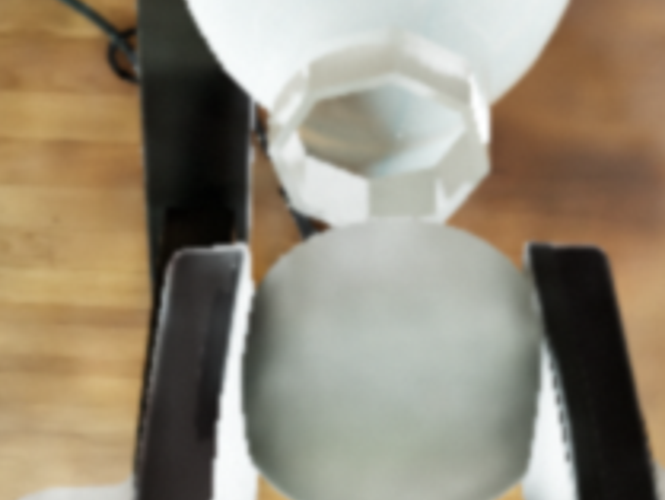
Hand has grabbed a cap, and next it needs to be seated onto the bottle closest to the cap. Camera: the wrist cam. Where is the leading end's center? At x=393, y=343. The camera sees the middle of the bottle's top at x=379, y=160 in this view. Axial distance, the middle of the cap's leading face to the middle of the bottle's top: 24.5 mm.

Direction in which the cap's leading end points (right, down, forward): [-0.09, -0.62, 0.78]
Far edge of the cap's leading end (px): x=397, y=454
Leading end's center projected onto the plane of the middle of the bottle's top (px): x=387, y=171
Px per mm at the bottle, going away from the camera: 6.7
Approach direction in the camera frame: [-0.09, -0.78, 0.62]

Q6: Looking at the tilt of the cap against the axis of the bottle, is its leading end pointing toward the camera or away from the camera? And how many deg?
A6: Away, 13°

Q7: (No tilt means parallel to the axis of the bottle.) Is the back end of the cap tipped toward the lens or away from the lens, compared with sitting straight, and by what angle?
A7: Toward the lens, 13°
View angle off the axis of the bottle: 43°

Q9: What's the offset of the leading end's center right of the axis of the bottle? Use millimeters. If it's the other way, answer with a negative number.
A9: +0.8

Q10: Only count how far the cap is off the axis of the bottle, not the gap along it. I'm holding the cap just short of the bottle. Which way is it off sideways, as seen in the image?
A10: Right.

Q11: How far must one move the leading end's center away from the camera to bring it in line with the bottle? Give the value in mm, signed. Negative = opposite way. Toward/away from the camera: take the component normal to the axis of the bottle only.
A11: -1.7

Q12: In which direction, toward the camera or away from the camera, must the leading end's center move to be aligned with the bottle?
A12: Toward
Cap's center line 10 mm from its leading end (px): x=395, y=411
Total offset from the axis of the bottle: 1.8 mm
